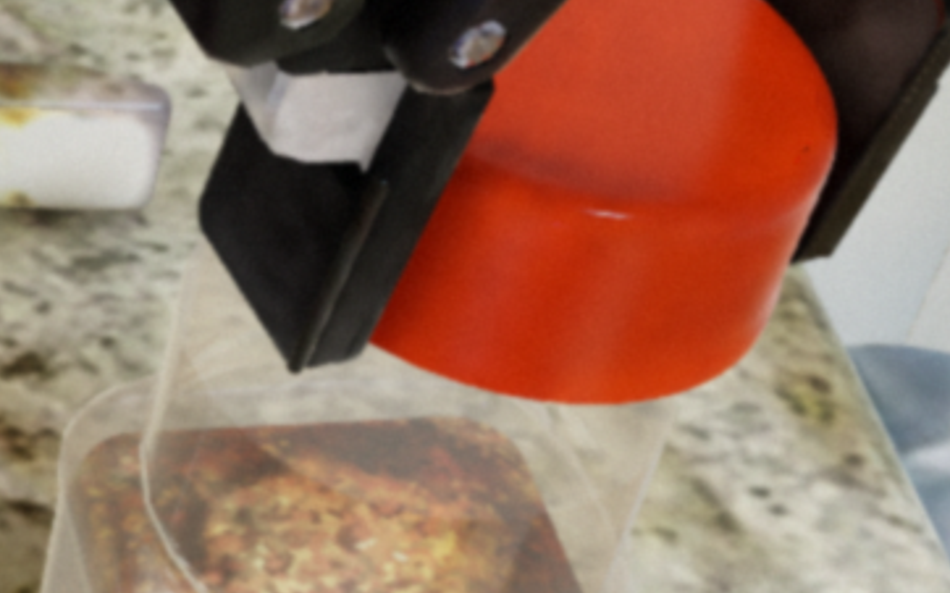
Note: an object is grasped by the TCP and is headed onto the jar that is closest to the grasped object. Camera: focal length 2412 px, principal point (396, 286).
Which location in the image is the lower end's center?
(503, 212)
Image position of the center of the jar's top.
(430, 333)
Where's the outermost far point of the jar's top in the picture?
(474, 187)
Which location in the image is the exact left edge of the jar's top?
(184, 262)
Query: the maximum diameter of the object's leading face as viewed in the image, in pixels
567
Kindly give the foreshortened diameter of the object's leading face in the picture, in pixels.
324
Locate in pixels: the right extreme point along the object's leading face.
(772, 301)
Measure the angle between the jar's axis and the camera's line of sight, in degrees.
50
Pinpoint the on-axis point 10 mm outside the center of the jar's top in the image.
(452, 257)
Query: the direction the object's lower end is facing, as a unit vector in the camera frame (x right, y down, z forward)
[-0.25, 0.75, 0.61]
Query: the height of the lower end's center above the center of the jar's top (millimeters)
8
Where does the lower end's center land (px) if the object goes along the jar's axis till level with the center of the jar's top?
(485, 273)
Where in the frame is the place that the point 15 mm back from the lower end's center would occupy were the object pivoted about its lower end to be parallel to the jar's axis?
(538, 93)
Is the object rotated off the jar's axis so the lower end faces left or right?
left
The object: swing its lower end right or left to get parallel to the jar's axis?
right
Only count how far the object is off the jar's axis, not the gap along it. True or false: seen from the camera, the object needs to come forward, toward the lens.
True
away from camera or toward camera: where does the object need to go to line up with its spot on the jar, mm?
toward camera, 12 mm
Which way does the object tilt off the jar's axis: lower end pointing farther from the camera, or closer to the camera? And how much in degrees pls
2° closer
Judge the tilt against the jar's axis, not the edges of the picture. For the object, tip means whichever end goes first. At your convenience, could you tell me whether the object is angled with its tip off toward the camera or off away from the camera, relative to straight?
Toward
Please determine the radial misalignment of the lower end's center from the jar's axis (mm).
12
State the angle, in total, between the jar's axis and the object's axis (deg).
3
